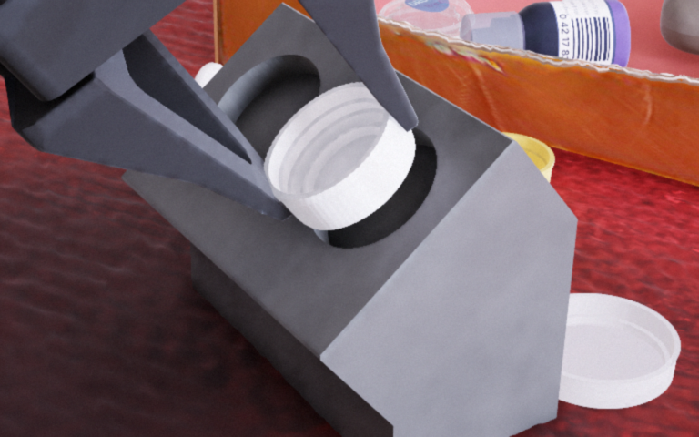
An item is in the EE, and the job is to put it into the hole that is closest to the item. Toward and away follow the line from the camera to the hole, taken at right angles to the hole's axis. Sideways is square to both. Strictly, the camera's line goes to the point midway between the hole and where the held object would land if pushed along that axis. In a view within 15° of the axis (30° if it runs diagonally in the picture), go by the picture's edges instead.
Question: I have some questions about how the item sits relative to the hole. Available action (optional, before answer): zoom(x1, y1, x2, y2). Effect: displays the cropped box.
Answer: zoom(260, 70, 490, 300)
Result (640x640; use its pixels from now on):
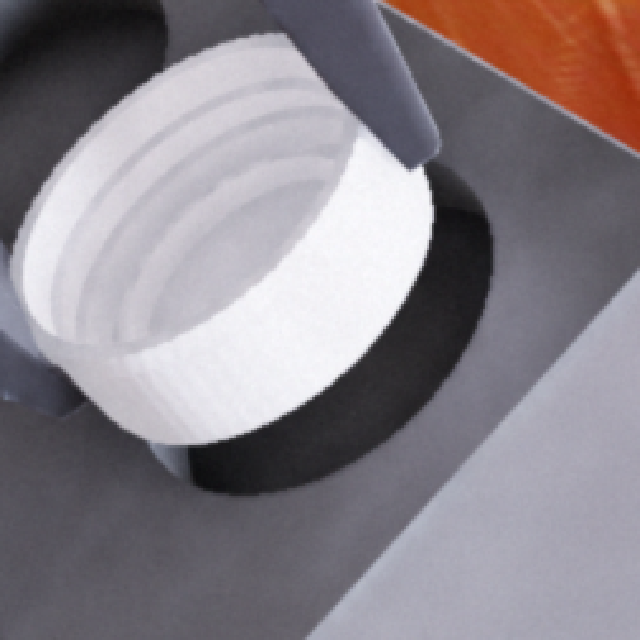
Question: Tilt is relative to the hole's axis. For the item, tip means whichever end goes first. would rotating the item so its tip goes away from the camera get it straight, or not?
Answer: yes
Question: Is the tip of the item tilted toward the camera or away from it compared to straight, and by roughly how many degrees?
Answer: Toward the camera, 6°
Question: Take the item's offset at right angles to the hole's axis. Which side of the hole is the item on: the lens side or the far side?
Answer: the far side
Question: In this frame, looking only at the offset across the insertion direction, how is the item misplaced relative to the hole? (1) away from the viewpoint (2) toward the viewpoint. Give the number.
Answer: 1
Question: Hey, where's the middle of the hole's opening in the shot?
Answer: (311, 320)
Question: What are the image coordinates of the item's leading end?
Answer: (271, 296)
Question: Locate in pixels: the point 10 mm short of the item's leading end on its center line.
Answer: (205, 221)
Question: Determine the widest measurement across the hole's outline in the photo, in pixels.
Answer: 414
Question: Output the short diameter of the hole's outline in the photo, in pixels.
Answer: 270
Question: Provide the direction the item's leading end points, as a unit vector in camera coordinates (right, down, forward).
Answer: [0.55, 0.61, 0.58]
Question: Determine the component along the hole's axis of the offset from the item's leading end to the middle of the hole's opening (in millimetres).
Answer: 2.8
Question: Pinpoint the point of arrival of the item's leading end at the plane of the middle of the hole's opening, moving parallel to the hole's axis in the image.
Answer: (288, 315)
